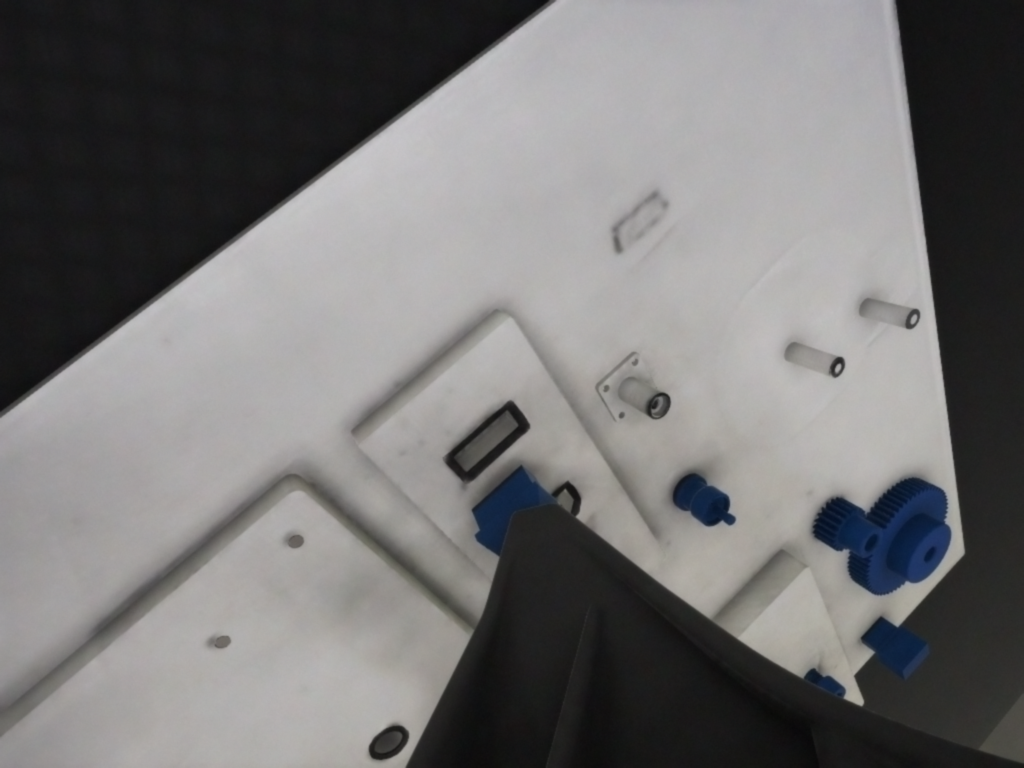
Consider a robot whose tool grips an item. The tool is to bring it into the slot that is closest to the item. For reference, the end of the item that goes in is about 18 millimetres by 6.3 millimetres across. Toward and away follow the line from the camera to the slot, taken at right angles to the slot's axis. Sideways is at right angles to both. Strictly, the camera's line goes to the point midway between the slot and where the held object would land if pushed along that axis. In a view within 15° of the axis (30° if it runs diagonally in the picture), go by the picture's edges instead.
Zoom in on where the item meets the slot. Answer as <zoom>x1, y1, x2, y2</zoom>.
<zoom>390, 400, 610, 620</zoom>
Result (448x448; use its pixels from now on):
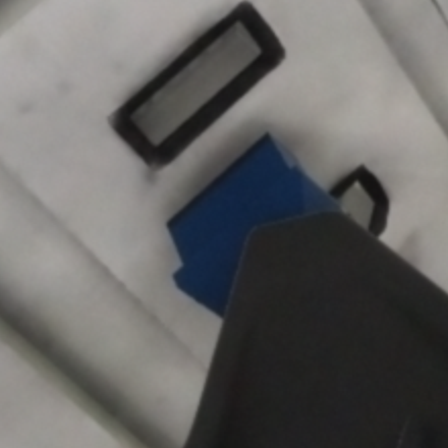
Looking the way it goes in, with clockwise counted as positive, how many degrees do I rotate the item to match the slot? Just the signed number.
+9
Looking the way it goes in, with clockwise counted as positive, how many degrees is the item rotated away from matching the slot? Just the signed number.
-9
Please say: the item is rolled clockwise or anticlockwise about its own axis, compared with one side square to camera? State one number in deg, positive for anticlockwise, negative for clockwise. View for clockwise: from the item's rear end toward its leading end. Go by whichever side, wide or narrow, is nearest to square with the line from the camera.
19
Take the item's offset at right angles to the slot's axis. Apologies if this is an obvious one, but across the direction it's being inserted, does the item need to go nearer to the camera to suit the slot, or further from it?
nearer
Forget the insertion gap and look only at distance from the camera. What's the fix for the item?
Move it toward the camera.
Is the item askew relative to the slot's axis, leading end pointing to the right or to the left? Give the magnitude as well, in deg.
10° right
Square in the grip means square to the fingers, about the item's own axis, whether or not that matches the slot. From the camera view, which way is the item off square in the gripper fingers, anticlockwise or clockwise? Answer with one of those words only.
anticlockwise
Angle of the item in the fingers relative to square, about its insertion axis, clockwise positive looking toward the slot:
-8°
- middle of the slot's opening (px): x=198, y=84
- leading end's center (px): x=231, y=189
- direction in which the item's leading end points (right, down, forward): [-0.31, -0.44, 0.84]
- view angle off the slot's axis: 37°
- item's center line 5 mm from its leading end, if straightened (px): x=248, y=208
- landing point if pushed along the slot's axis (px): x=206, y=163
